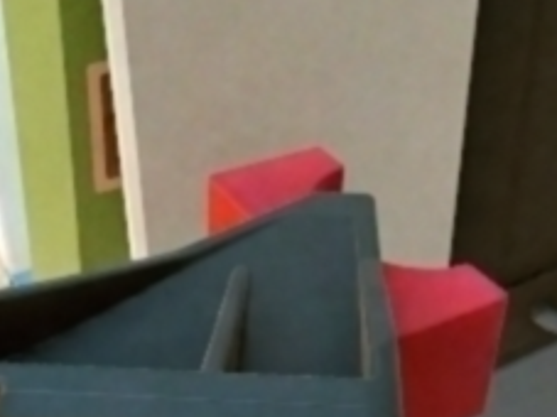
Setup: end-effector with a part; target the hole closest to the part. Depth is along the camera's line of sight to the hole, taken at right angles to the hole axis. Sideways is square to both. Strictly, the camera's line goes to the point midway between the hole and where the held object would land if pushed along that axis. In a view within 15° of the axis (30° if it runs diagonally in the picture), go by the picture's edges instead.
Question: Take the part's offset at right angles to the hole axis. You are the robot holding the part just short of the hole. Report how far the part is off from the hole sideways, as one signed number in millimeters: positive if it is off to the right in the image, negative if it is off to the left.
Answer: +1.1 mm
